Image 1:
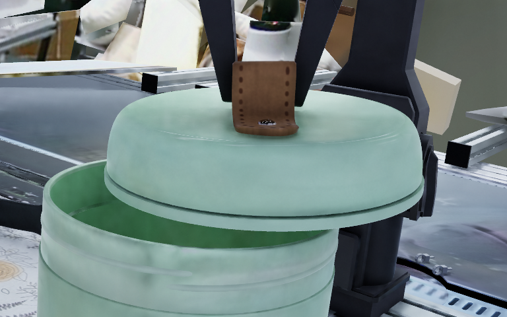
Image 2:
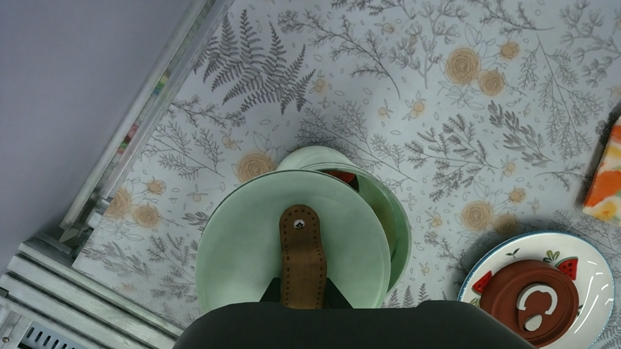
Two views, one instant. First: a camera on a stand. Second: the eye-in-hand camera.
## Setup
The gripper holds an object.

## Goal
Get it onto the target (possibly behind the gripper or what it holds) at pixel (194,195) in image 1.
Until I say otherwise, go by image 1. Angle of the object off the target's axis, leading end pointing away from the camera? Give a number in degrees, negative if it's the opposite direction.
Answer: 1
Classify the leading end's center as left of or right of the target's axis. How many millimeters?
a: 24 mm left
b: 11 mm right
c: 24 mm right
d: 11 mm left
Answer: c
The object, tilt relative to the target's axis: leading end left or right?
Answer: right
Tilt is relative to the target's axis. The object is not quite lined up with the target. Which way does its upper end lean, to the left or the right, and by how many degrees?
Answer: To the left, 4°
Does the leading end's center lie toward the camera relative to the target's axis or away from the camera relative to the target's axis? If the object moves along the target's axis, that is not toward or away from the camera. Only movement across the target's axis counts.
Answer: away
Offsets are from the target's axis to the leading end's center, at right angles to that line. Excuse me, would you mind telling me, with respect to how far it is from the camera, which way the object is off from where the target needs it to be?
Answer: Too far from the camera
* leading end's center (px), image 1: [263, 177]
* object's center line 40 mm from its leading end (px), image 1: [267, 65]
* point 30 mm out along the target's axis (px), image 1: [202, 112]
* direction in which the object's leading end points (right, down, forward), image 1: [-0.03, 0.97, 0.26]
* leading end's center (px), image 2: [294, 259]
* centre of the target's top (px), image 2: [332, 247]
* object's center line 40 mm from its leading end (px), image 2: [300, 299]
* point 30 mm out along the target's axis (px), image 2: [338, 272]
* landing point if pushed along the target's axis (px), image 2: [294, 253]
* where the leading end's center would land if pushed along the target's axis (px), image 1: [261, 199]
